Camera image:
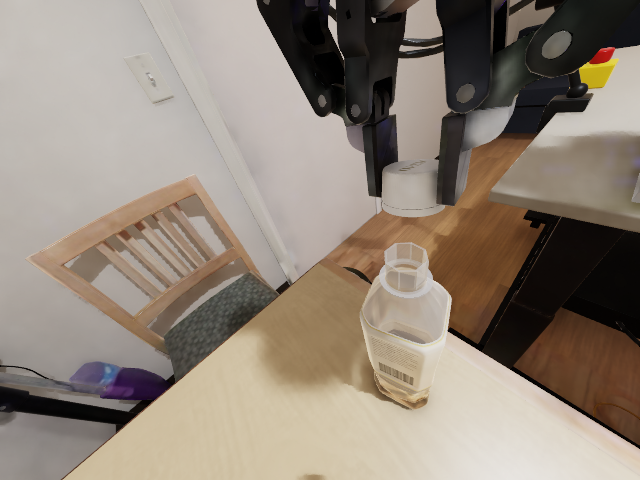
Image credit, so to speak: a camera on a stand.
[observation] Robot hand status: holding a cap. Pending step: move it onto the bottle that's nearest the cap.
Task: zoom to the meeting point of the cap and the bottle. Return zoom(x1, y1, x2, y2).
zoom(330, 120, 520, 310)
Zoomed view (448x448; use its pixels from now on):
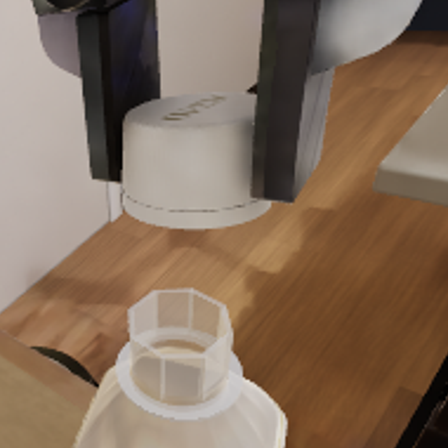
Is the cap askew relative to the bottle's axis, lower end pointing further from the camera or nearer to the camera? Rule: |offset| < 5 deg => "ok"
Nearer
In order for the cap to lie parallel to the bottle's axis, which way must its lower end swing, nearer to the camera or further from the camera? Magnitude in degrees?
Further, 10.6 deg
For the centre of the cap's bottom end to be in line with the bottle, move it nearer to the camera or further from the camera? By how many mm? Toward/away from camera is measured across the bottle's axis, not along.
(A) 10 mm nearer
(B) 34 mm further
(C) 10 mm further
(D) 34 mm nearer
A
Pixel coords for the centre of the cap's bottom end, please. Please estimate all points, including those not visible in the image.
[193, 200]
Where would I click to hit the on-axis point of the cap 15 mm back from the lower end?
[196, 136]
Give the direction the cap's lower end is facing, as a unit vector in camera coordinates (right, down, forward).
[0.17, 0.85, 0.50]
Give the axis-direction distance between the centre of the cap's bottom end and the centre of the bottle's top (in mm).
30 mm
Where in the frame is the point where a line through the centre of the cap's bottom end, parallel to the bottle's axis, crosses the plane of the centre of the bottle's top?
[189, 294]
